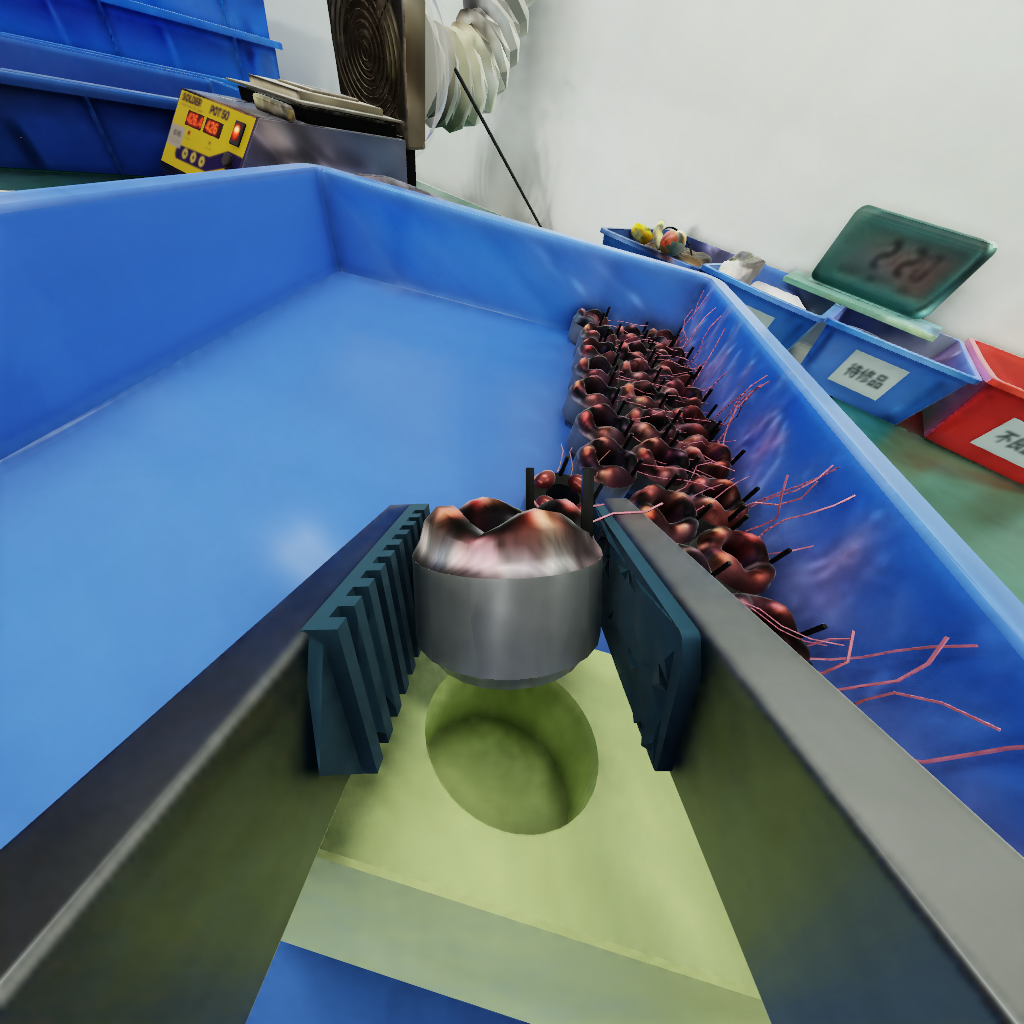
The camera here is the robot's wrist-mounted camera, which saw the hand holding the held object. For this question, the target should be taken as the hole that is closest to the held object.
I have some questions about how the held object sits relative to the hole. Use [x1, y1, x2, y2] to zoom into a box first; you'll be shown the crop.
[250, 400, 850, 1000]
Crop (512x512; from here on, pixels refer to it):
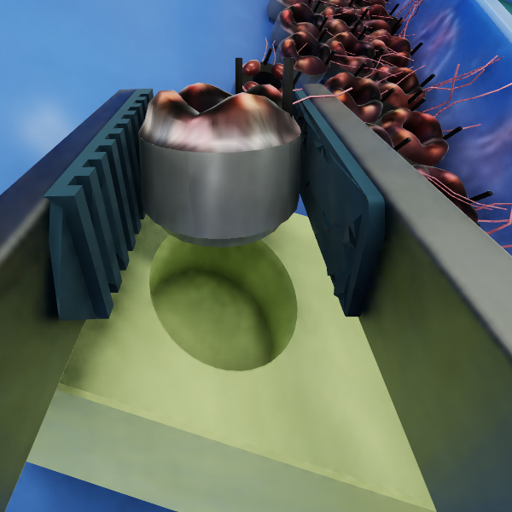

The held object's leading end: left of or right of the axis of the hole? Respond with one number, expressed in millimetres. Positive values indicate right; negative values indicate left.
-6.4

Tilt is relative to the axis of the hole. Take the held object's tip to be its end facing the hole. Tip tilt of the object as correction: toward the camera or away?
As correction, the tip should be tilted 6° away from the camera.

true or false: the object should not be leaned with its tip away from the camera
false

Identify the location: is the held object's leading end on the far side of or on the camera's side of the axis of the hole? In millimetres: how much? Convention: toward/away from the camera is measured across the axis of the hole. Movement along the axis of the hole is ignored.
Far side, 0.8 mm

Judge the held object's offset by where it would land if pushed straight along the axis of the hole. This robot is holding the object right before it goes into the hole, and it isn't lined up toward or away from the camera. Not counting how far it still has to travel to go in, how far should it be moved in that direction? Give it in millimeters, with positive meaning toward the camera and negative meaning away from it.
+0.8 mm

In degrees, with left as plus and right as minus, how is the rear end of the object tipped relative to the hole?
+17°

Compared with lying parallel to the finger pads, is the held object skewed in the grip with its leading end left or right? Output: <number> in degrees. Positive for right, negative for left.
-1
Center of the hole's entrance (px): (224, 277)
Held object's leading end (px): (220, 204)
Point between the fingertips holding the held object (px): (221, 127)
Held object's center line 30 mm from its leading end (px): (219, 79)
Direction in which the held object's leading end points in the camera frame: [0.01, 0.99, 0.14]
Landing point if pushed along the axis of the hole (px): (202, 264)
